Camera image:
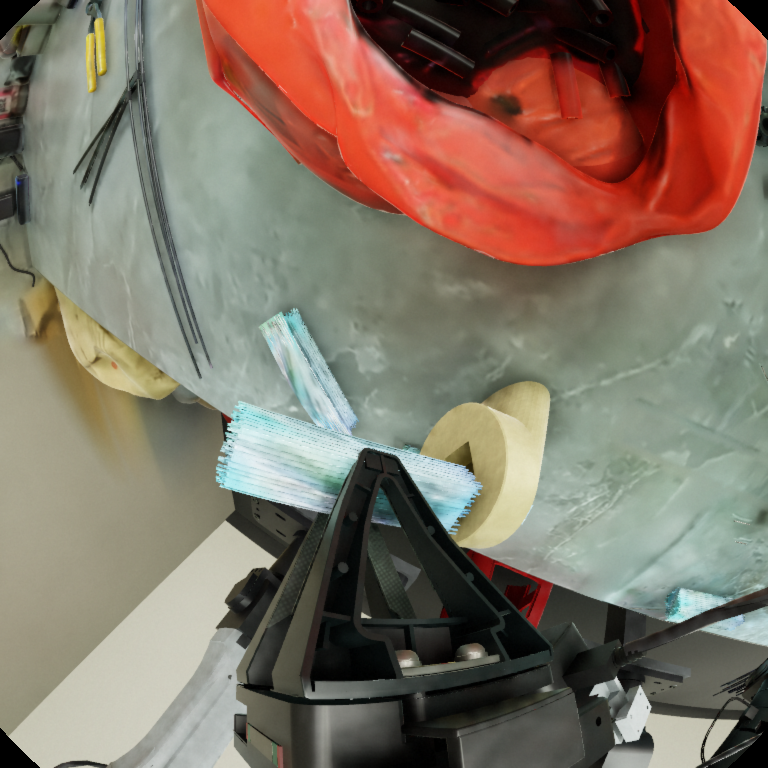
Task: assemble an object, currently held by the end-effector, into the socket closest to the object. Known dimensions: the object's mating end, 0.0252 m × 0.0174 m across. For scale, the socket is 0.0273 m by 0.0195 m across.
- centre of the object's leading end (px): [462, 501]
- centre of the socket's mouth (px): [452, 472]
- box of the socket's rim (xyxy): [433, 440, 475, 502]
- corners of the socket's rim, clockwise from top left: [433, 467], [468, 440], [475, 477], [437, 502]
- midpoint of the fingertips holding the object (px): [365, 479]
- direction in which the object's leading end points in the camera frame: [0.87, 0.32, 0.38]
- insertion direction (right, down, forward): [0.87, 0.33, 0.38]
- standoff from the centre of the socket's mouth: 1.3 mm
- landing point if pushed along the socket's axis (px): [464, 501]
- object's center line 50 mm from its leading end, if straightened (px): [356, 477]

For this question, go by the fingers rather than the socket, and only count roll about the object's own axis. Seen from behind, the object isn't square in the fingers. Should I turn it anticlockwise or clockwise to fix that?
clockwise

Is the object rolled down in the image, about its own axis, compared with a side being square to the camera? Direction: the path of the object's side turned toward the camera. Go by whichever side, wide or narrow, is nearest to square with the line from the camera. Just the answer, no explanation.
yes

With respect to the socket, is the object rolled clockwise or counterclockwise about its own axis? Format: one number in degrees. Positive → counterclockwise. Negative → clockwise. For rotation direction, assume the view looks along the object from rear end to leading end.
29

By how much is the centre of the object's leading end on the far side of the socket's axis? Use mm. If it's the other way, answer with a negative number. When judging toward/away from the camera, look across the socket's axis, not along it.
-13.4

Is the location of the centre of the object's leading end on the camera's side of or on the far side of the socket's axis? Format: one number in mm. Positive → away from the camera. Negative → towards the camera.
-13.4
